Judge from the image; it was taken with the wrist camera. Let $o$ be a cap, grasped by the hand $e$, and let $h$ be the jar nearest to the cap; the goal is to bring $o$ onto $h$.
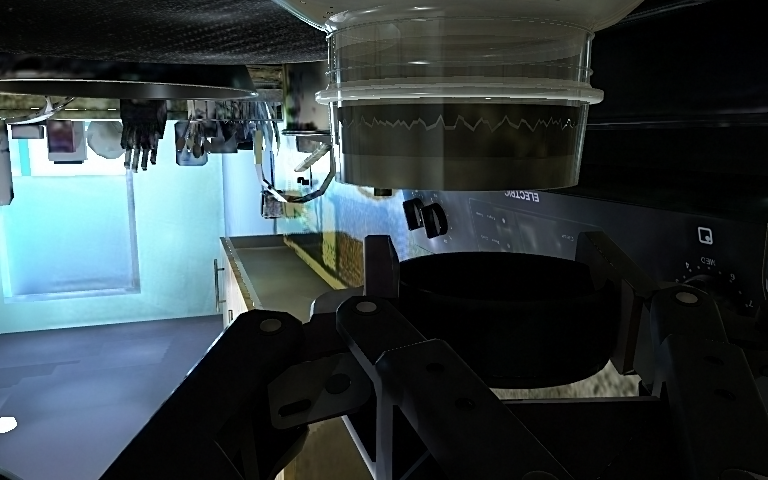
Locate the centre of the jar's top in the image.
[453, 180]
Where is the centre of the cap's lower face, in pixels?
[497, 272]
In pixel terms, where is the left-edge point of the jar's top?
[336, 178]
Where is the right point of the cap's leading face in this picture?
[612, 276]
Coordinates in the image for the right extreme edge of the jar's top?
[578, 182]
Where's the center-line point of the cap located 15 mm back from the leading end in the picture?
[495, 330]
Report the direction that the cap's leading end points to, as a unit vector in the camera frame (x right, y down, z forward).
[0.00, -0.98, -0.17]
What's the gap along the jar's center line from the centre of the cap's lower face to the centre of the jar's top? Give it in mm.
25 mm
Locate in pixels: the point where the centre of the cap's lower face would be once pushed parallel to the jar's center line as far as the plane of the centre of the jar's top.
[500, 173]
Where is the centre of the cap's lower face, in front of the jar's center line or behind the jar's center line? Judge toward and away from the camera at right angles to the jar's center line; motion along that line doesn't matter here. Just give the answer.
behind
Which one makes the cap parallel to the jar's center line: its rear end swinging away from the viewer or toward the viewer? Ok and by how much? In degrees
0 degrees
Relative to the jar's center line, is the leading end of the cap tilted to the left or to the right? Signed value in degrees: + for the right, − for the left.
0
